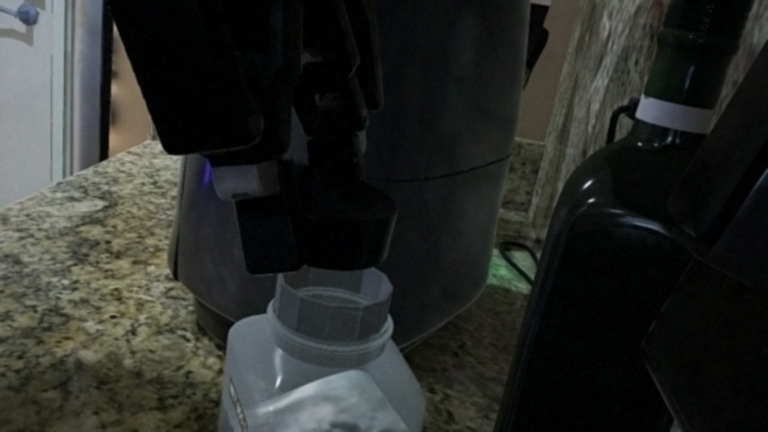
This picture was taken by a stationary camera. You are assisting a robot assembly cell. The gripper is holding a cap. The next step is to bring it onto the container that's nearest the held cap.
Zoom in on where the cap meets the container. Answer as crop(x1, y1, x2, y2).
crop(190, 60, 560, 430)
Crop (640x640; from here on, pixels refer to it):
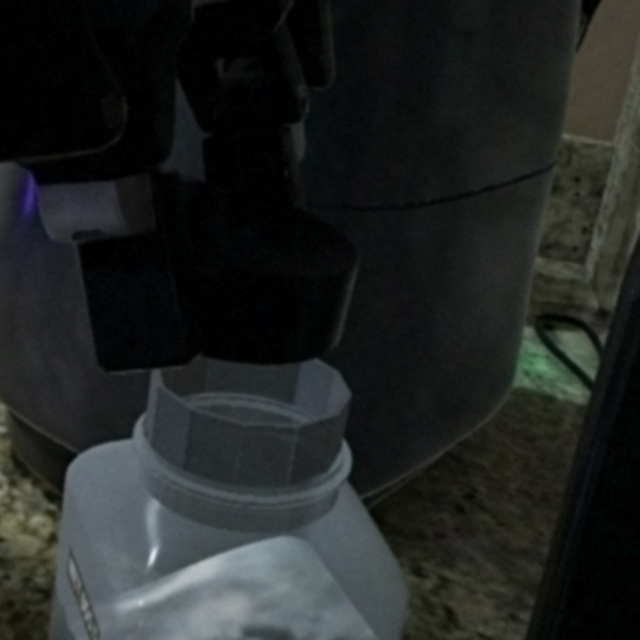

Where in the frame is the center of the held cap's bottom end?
(217, 305)

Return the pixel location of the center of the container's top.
(252, 378)

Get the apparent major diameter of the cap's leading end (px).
255

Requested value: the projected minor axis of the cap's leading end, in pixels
97

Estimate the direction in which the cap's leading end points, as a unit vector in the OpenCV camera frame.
[-0.25, 0.91, 0.33]

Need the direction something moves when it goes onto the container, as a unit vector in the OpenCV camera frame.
[-0.17, 0.93, 0.33]

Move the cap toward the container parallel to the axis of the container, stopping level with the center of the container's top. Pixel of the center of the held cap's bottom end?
(201, 417)

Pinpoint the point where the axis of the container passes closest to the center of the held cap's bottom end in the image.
(269, 275)

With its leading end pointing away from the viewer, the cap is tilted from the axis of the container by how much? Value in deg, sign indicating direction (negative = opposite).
0.9

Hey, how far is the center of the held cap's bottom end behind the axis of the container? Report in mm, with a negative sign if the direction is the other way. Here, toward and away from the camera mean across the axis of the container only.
-24.3

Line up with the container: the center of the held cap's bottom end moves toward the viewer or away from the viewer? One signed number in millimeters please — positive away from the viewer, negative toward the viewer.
24.3

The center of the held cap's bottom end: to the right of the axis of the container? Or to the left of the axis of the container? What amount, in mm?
10.6 mm left

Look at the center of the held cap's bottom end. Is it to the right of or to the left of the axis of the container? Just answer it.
left

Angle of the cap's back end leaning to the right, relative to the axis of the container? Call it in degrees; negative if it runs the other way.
4.7

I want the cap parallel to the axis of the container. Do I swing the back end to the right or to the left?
left
